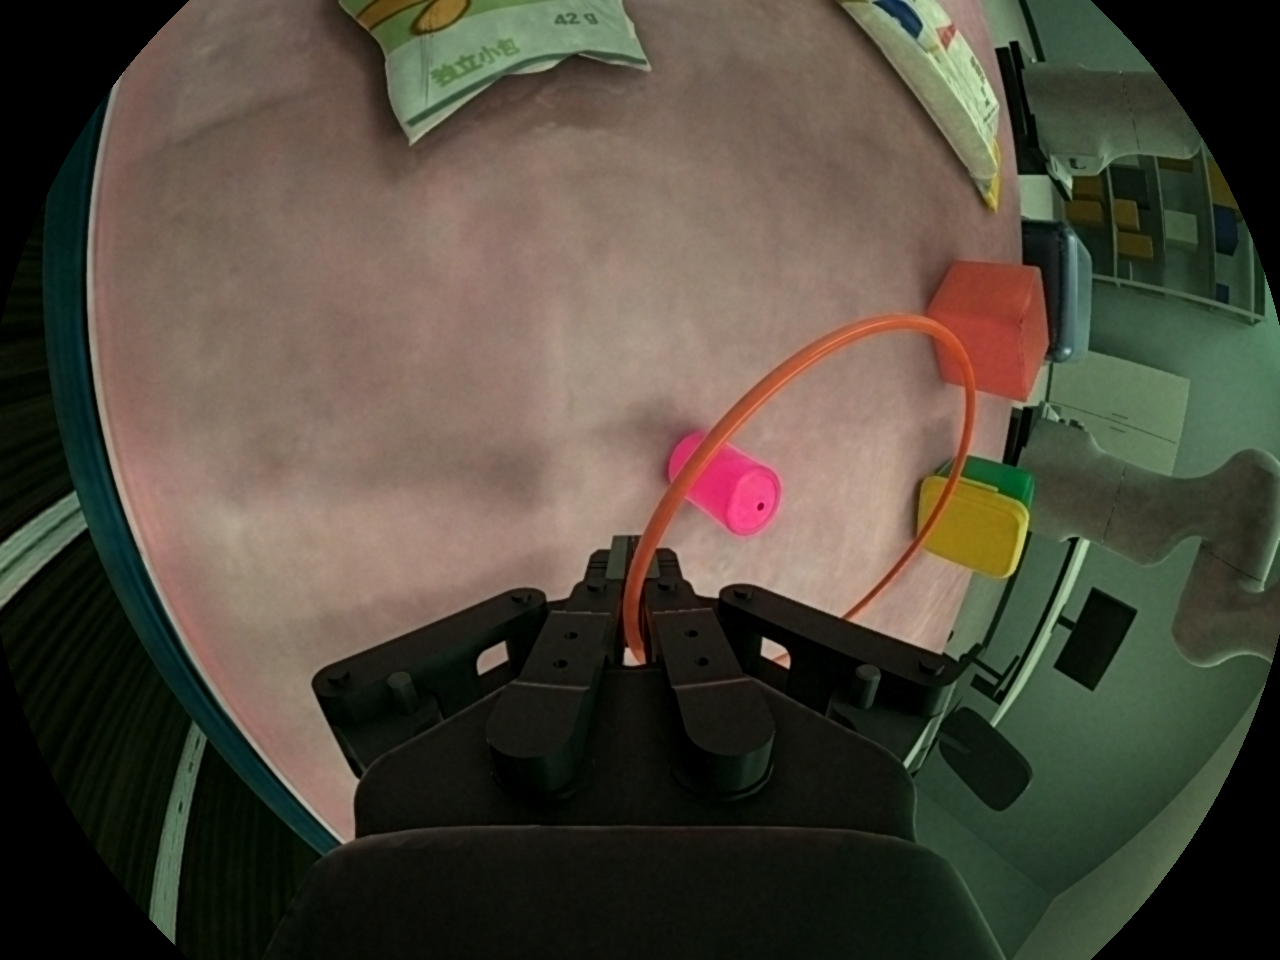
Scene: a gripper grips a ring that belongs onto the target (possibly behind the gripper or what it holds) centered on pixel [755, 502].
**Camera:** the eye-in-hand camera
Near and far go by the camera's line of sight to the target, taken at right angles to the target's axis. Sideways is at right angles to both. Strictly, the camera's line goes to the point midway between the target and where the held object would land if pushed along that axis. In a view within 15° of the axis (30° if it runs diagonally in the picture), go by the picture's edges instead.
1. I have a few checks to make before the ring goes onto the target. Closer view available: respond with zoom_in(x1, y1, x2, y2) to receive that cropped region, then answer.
zoom_in(440, 180, 1060, 800)
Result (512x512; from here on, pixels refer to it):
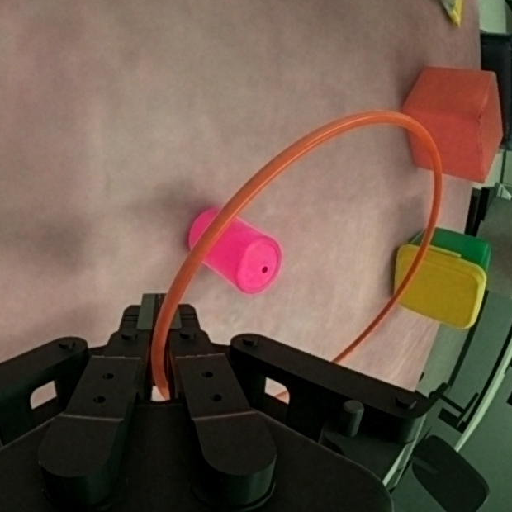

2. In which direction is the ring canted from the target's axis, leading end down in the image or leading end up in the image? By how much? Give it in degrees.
14° up
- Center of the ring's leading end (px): (324,292)
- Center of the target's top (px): (260,266)
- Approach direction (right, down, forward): [-0.44, -0.31, 0.84]
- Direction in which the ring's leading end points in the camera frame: [-0.39, -0.55, 0.74]
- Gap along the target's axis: 35.9 mm
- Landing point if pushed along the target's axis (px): (266,261)
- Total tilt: 15°
